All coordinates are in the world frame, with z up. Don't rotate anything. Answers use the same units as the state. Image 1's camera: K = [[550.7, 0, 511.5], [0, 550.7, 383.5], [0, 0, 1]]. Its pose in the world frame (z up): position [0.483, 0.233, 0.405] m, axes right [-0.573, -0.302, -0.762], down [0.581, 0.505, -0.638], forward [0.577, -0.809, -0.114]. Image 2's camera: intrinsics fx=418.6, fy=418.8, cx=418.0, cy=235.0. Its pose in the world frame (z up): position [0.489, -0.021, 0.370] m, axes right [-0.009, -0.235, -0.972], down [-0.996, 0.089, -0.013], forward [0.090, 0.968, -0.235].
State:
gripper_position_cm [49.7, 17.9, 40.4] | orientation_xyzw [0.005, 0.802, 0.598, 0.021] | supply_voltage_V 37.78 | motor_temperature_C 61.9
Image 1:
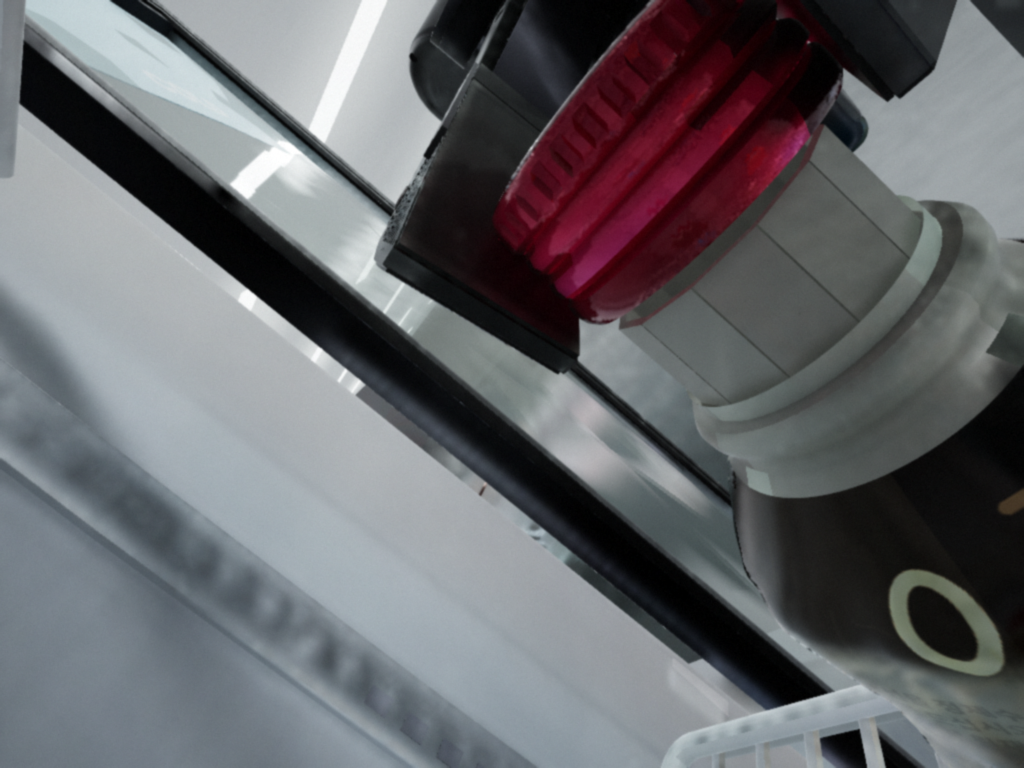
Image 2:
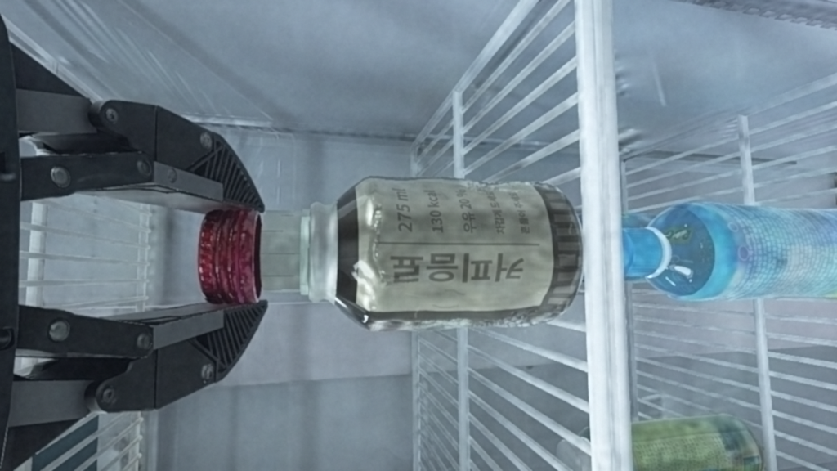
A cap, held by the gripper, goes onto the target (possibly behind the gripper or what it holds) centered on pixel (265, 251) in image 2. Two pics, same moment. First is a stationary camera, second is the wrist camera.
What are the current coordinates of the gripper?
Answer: [49.7, 17.9, 40.4]
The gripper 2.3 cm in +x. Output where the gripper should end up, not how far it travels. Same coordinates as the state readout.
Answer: [52.0, 17.9, 40.4]
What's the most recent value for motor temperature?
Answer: 61.9 C
